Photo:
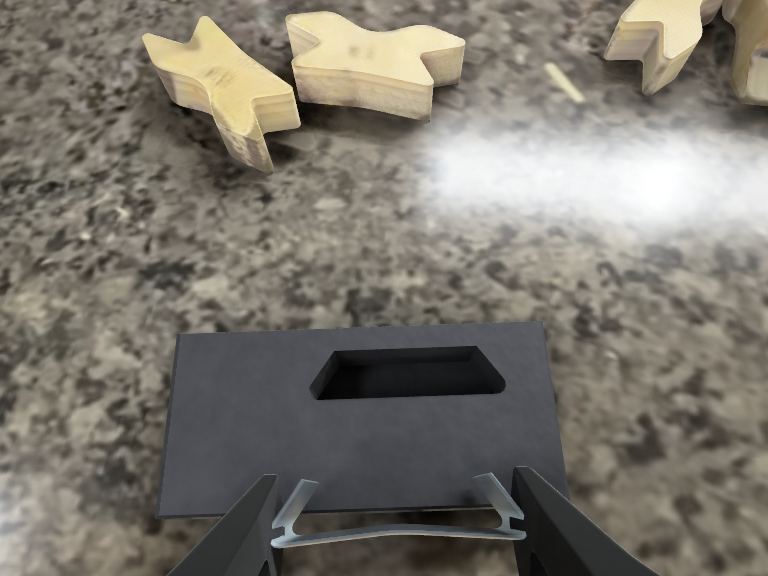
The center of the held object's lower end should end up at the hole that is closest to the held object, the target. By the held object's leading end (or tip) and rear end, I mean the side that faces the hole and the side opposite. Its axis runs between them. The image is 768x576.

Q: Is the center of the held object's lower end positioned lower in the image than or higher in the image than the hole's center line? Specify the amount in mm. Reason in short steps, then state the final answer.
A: Leading end at (396, 506), hole at (406, 372)
Gap along the axis ≈ 2.7 mm
Pushed straight in, it lands at (396, 507)
Its miss has a component of 134.7 px toward the bottom of the picture
Scale that way ≈ 4.41 px/mm
Offset = 134.7 / 4.41 = 30.5 mm
So: 30.5 mm lower

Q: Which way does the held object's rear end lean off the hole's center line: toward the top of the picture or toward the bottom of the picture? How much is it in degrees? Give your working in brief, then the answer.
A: Leading end at (396, 506)
20 mm back along its center line: (397, 508)
If it were straight, that would be at (397, 503)
The difference has a component of 5.7 px toward the bottom of the picture
At about 5.85 px/mm, that's 5.7 / 5.85 = 1.0 mm
Its rear end leans asin(1.0 / 20) = 3° that way, so its leading end points toward the top of the picture
So: 3° down
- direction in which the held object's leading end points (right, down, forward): [0.01, 0.35, 0.94]
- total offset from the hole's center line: 30.6 mm
